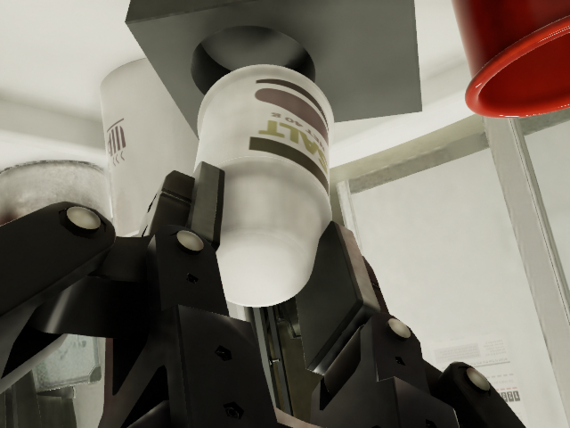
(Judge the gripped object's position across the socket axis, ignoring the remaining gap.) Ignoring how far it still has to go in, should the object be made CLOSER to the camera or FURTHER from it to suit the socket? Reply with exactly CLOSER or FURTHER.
FURTHER
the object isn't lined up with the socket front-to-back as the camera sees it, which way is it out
forward, toward the camera
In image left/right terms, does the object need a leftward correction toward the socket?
Yes
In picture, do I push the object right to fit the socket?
No
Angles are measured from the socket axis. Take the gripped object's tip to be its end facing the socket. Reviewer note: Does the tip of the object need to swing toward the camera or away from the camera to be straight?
The tip needs to swing 20.9° toward the camera.
